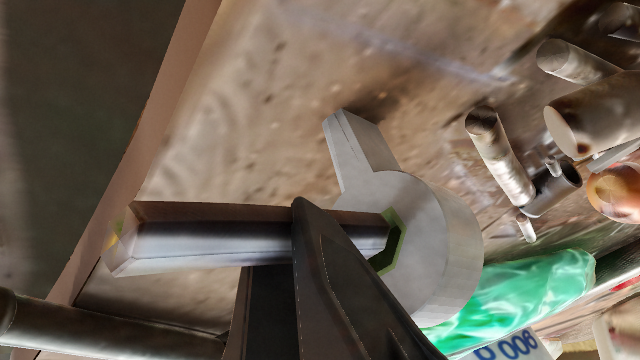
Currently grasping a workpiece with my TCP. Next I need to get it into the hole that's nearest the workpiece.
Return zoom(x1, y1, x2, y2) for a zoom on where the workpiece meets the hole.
zoom(260, 150, 440, 330)
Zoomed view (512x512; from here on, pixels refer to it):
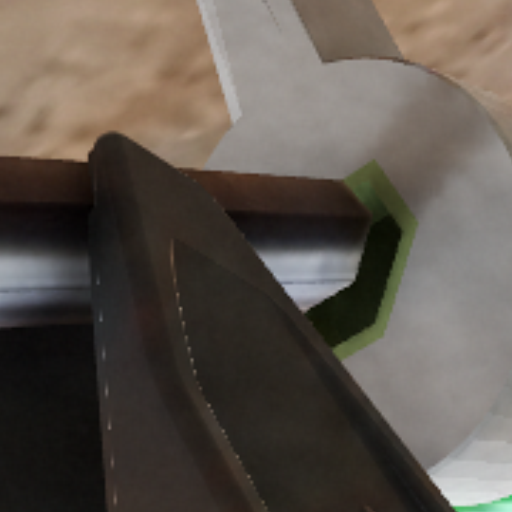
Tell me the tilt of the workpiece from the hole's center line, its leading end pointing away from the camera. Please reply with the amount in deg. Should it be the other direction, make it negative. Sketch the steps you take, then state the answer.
If it were straight, the workpiece would be seen about 37° from end-on
It's seen about 31° from end-on
Its rear end leans 37 - 31 = 6° nearer to the camera, so its leading end points further from the camera
Answer: 6
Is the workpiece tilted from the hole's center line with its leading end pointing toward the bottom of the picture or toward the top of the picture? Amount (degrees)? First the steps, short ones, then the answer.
Leading end at [328, 246]
30 mm back along its center line: [158, 248]
If it were straight, that would be at [138, 202]
The difference has a component of 40.2 px toward the bottom of the picture
At about 10.97 px/mm, that's 40.2 / 10.97 = 3.7 mm
Its rear end leans asin(3.7 / 30) = 7° that way, so its leading end points toward the top of the picture
Answer: Up, 7°
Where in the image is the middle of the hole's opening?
[337, 271]
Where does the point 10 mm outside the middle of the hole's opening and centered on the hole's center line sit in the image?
[280, 259]
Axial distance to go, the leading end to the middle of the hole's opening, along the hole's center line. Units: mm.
2.2 mm
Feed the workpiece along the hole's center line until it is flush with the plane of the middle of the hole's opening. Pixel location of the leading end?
[340, 249]
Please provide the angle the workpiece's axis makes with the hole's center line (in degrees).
10°
